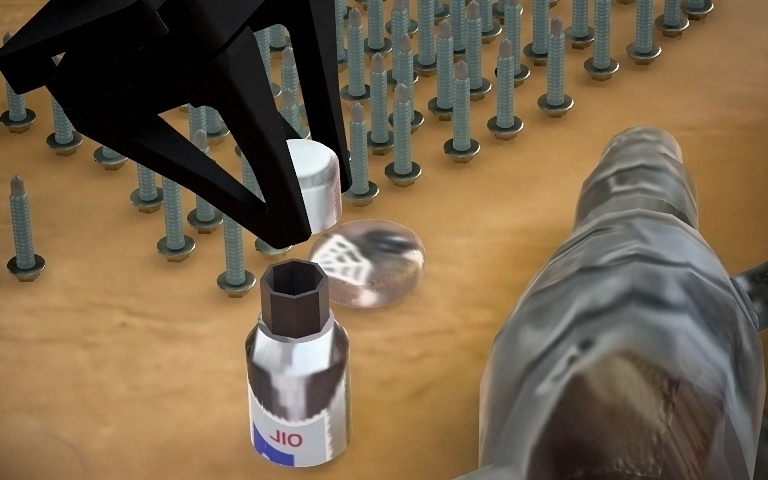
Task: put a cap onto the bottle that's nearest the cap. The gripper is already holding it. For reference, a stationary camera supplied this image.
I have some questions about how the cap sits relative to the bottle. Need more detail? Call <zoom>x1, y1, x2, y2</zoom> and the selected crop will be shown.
<zoom>210, 110, 460, 360</zoom>
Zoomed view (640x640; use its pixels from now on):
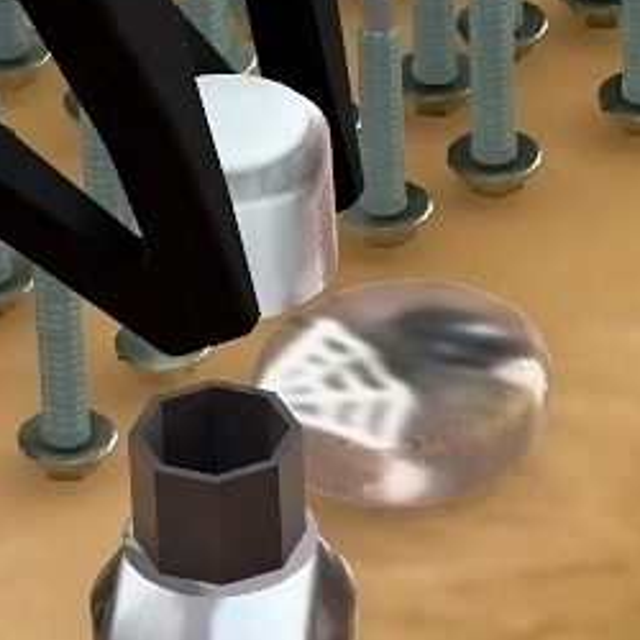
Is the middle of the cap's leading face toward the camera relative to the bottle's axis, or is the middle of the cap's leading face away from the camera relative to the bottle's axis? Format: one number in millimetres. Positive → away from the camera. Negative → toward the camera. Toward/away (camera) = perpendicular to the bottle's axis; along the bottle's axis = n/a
-0.6
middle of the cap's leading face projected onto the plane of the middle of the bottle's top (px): (237, 432)
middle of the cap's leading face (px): (229, 261)
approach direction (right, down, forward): [0.02, 0.81, 0.58]
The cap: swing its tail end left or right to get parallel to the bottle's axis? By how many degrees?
0 degrees
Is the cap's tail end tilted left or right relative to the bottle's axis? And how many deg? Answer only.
0 degrees
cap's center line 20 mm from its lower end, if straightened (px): (222, 126)
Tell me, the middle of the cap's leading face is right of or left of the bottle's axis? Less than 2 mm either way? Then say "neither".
right
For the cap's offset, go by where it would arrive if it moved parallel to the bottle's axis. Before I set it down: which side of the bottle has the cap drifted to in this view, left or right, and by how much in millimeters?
Right, 2.8 millimeters
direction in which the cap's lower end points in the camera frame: [0.02, 0.81, 0.59]
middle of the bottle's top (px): (215, 430)
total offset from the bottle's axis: 2.8 mm
